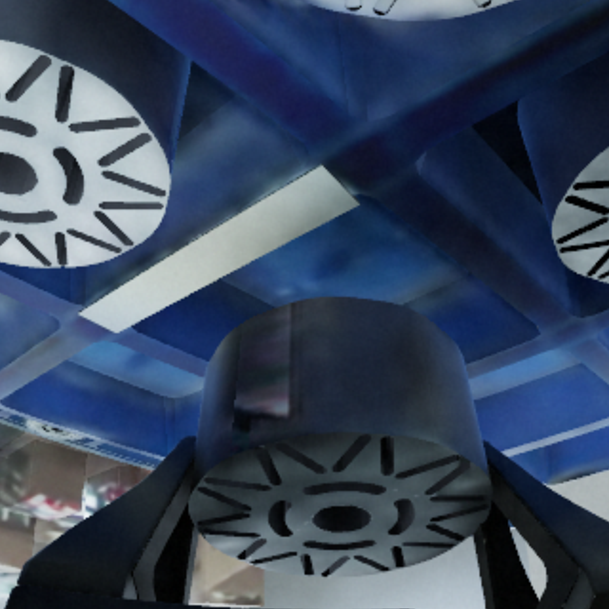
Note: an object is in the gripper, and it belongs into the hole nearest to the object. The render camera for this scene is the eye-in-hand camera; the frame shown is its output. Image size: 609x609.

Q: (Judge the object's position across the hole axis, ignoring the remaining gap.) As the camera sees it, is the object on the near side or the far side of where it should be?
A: the near side

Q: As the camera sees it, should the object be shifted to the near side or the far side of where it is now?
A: the far side

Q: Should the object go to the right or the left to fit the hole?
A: It should go to the right.

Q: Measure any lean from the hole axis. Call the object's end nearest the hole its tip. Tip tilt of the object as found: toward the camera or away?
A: As found, the tip is tilted 17.0° away from the camera.

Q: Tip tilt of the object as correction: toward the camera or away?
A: As correction, the tip should be tilted 17.0° toward the camera.
